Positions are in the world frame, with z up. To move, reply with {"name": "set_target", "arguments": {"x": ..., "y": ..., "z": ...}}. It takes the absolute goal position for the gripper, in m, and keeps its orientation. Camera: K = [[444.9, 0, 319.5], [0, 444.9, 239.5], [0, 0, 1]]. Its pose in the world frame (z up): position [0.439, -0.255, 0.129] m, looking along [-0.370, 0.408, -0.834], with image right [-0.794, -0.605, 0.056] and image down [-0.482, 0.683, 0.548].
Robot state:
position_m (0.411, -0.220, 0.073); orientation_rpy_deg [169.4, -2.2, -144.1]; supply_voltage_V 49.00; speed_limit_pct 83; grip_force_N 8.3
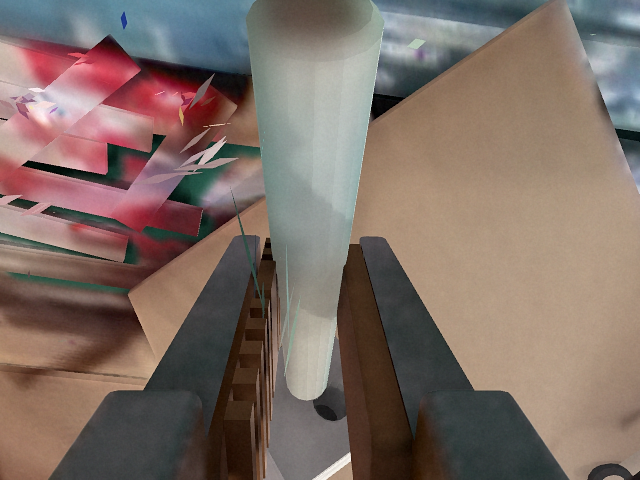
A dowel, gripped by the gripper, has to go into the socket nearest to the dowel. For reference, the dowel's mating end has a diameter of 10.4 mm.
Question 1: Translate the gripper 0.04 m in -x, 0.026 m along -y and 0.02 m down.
{"name": "set_target", "arguments": {"x": 0.371, "y": -0.246, "z": 0.053}}

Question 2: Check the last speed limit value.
83%

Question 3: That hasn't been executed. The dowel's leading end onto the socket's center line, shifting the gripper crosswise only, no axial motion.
{"name": "set_target", "arguments": {"x": 0.403, "y": -0.224, "z": 0.073}}
